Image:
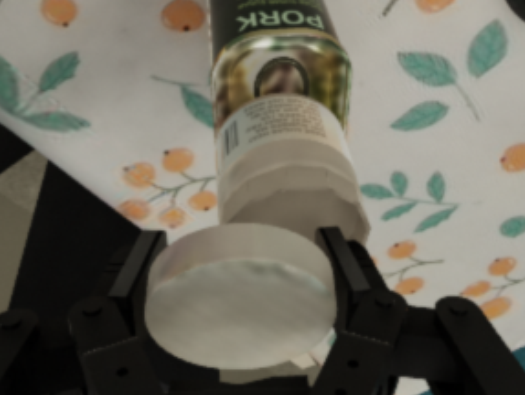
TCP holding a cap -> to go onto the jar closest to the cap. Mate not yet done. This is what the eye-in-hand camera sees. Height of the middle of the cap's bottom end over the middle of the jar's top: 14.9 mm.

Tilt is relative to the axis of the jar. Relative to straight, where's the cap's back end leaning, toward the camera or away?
It's leaning away from the camera.
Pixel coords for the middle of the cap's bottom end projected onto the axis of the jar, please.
x=302, y=277
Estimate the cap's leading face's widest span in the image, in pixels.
185
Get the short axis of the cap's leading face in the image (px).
112
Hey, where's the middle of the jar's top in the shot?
x=296, y=240
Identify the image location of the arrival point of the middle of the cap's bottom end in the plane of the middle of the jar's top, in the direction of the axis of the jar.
x=238, y=246
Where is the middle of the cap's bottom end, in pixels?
x=241, y=283
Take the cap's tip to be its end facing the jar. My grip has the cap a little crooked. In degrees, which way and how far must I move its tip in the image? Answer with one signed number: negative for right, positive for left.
4°
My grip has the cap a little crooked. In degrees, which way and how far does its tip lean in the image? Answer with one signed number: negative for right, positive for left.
-4°
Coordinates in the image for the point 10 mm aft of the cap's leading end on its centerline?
x=241, y=312
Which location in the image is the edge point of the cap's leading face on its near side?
x=230, y=222
